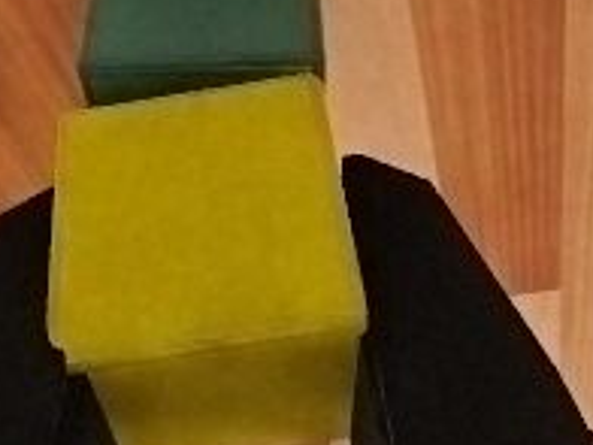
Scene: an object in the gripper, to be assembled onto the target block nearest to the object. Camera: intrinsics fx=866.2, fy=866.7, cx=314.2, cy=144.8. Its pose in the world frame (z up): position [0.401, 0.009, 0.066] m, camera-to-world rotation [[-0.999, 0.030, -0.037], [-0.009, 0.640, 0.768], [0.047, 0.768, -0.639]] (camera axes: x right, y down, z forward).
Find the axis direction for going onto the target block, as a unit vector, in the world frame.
[0.00, 0.00, -1.00]

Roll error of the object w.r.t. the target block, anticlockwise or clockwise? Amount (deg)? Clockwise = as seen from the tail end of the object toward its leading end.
anticlockwise, 5.5 degrees

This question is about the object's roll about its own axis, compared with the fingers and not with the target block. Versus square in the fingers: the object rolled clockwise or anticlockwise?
anticlockwise

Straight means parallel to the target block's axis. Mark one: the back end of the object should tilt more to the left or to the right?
left

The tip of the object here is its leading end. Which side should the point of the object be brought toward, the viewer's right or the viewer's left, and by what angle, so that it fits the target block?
The viewer's right, 5.3°

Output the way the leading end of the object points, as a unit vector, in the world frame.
[0.09, 0.00, -1.00]
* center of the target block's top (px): (210,146)
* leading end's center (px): (210,165)
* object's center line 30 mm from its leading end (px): (230,404)
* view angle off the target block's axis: 50.3 degrees
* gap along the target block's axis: 3.2 mm
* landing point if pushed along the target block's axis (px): (211,145)
